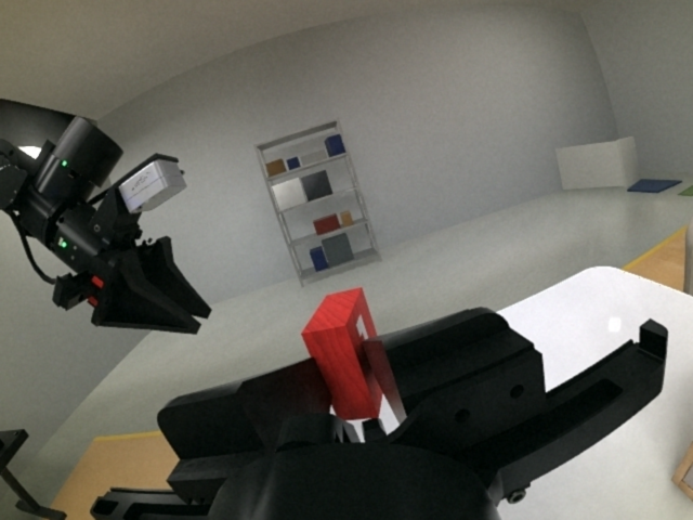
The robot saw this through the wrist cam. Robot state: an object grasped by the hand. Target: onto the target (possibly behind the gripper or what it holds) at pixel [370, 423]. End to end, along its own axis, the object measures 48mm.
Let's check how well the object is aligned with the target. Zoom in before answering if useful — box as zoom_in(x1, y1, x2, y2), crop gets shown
zoom_in(290, 340, 430, 480)
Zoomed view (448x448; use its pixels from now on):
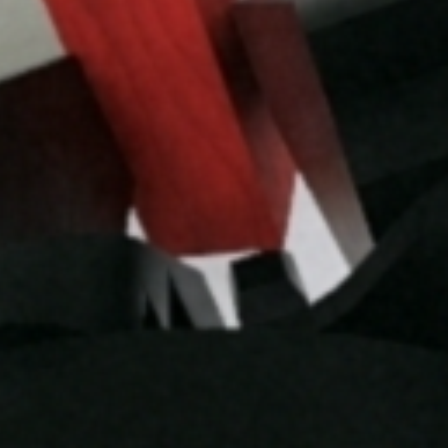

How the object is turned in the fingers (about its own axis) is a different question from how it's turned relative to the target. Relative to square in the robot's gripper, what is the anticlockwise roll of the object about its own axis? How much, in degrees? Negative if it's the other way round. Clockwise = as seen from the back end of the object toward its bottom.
-14

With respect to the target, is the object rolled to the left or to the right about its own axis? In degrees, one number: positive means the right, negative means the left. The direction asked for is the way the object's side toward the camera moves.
-13

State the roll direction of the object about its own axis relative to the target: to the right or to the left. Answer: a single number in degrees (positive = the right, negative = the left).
-13

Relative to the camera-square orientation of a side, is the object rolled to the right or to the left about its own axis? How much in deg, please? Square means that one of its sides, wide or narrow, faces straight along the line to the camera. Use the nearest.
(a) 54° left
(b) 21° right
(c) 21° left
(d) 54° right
c
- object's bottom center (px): (240, 168)
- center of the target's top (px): (259, 268)
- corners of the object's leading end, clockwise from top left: (205, 102), (311, 85), (285, 249), (155, 262)
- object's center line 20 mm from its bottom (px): (202, 65)
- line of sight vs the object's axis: 54°
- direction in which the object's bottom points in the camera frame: [0.30, 0.93, 0.21]
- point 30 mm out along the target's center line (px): (207, 134)
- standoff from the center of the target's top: 21.6 mm
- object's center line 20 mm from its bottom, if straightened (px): (203, 66)
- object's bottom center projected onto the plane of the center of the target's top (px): (275, 261)
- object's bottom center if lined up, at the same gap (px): (223, 174)
